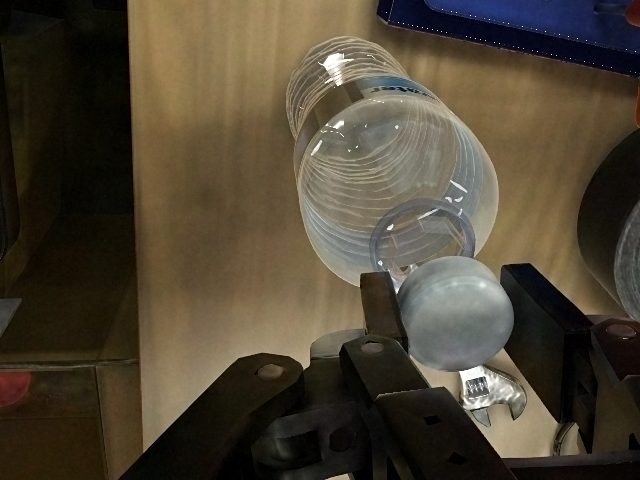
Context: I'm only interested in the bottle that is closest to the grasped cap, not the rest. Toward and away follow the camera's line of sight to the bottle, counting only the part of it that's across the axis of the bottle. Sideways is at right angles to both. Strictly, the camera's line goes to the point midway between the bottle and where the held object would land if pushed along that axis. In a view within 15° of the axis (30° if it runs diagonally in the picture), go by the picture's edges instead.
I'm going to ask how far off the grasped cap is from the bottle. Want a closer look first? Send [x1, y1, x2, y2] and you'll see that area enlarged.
[330, 180, 550, 400]
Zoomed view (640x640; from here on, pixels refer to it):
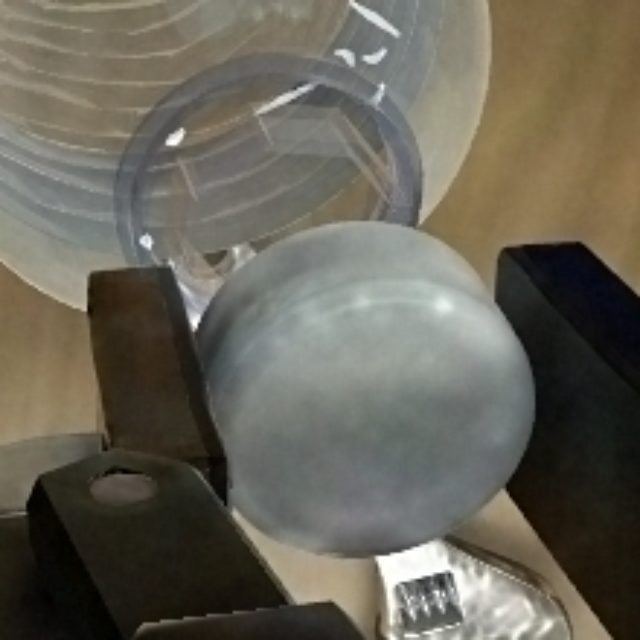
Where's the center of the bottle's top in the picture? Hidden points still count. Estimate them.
[293, 243]
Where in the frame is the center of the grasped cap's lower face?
[342, 359]
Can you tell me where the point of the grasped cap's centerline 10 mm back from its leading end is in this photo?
[370, 430]
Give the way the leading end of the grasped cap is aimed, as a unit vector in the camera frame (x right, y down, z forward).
[-0.05, -0.48, 0.88]
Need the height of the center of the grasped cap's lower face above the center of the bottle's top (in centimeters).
1.60
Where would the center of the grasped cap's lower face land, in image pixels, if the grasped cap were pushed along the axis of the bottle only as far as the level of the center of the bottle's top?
[300, 268]
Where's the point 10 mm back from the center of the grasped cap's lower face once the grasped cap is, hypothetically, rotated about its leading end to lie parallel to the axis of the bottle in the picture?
[372, 425]
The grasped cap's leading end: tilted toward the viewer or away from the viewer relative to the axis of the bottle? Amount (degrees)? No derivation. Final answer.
2° toward
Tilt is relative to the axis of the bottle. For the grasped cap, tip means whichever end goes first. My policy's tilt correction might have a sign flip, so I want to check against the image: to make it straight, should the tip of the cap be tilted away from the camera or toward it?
The tip should be tilted away from the camera.
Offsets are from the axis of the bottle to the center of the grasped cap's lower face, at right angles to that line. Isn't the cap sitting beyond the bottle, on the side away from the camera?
Yes
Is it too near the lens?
No
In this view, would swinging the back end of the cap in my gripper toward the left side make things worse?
Yes
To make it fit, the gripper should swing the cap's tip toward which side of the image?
Left
